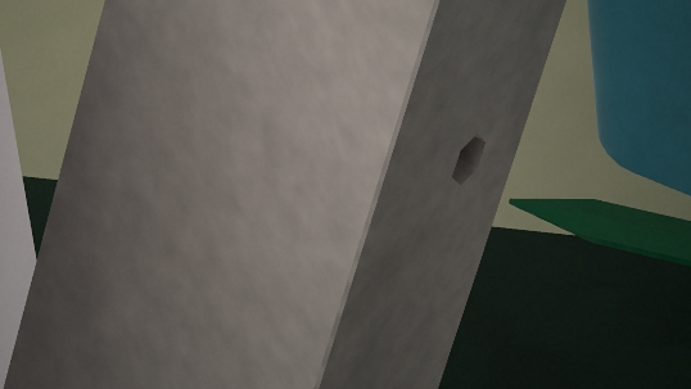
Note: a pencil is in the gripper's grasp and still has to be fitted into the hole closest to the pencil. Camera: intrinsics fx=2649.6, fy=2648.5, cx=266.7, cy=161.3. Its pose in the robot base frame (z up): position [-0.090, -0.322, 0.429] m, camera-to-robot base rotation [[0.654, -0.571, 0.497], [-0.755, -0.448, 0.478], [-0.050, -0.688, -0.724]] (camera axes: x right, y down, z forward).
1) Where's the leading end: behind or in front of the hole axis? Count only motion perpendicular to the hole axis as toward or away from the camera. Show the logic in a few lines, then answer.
Leading end at (510,201), hole at (469,159)
Gap along the axis ≈ 9.6 mm
Pushed straight in, it lands at (462,177)
Its miss has a component of 2.2 px away from the viewer
Scale that way ≈ 2.31 px/mm
Offset = 2.2 / 2.31 = 1.0 mm
Answer: behind
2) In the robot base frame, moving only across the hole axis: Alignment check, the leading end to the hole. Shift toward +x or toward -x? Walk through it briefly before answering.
Move toward the bottom of the picture ≈ -3.1 mm, along [-0.79, -0.05, -0.62]
Move away from the viewer ≈ -0.9 mm, along [0.61, 0.04, -0.79]
x: -3.1 × -0.79 + -0.9 × 0.61 = 1.9 mm
Answer: +x
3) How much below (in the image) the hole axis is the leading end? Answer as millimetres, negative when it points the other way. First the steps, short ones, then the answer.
Leading end at (510,201), hole at (469,159)
Gap along the axis ≈ 9.6 mm
Pushed straight in, it lands at (462,177)
Its miss has a component of 18.8 px toward the bottom of the picture
Scale that way ≈ 5.99 px/mm
Offset = 18.8 / 5.99 = 3.1 mm
Answer: 3.1
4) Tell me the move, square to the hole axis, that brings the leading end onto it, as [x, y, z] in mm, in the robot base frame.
[1.9, 0.1, 2.7]
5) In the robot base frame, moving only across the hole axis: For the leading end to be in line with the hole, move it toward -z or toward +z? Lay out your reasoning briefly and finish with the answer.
Move toward the bottom of the picture ≈ -3.1 mm, along [-0.79, -0.05, -0.62]
Move away from the viewer ≈ -0.9 mm, along [0.61, 0.04, -0.79]
z: -3.1 × -0.62 + -0.9 × -0.79 = 2.6 mm
Answer: +z
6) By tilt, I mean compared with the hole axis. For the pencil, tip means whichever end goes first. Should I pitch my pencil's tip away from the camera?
No.
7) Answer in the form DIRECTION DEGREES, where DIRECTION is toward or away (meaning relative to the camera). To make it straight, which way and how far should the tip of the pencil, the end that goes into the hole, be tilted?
toward 16
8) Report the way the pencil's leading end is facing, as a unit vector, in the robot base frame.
[-0.04, 0.94, -0.33]
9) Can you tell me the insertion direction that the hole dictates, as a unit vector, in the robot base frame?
[-0.06, 1.00, 0.00]
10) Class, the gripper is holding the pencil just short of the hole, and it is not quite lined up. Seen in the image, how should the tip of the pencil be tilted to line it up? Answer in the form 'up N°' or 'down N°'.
up 11°
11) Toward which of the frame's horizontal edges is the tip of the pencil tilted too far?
Toward the bottom edge
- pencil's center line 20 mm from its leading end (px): (608,224)
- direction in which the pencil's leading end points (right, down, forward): [-0.72, -0.17, 0.67]
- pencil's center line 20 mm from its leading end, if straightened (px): (613,253)
